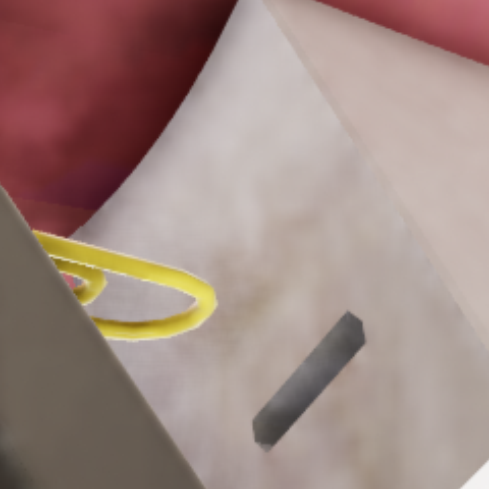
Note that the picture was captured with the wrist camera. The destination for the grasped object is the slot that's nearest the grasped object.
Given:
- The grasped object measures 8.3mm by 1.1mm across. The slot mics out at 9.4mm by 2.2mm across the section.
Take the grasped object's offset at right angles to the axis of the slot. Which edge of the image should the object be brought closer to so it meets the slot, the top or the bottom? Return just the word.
bottom

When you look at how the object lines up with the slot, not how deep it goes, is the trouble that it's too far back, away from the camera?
Yes

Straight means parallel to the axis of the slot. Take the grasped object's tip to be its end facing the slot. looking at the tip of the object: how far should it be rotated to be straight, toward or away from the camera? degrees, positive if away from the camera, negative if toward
+2°

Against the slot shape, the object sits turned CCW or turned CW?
CW
